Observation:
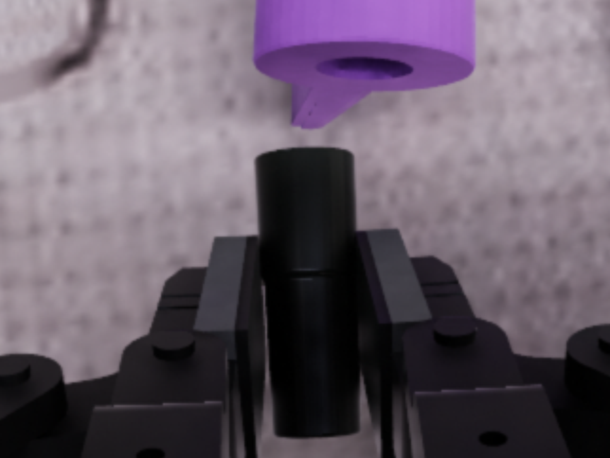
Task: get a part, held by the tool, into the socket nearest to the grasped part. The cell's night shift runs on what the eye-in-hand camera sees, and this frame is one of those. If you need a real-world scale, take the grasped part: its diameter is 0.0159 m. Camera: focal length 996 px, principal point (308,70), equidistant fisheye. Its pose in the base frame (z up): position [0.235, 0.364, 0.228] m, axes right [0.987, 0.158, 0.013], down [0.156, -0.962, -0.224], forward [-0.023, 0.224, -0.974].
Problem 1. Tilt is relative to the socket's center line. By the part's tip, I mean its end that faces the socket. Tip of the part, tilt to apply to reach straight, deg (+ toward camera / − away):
3°
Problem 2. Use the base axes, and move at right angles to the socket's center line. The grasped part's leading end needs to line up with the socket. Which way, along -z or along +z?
-z
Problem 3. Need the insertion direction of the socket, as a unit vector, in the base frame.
[-0.12, 0.99, 0.00]
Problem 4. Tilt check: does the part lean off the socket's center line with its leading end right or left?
left
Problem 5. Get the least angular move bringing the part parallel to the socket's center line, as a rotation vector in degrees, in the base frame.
[3, 0, -5]
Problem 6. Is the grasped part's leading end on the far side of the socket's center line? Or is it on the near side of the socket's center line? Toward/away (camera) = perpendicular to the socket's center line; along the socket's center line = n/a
near side
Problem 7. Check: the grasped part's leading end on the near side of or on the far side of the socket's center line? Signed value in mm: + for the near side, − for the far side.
7
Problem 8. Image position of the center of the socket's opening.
(364,69)
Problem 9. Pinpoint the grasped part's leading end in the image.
(304,156)
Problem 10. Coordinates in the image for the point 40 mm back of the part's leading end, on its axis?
(316,410)
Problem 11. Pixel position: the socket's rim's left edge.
(315,67)
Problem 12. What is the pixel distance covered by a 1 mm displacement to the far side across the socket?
1.4
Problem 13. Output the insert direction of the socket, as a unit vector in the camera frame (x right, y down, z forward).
[0.04, -0.97, 0.22]
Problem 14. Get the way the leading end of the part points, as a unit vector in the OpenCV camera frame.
[-0.05, -0.96, 0.28]
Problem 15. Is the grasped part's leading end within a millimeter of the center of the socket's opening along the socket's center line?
no
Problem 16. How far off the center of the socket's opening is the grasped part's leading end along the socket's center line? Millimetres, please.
16 mm
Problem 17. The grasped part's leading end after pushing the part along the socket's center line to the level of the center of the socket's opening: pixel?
(307,57)
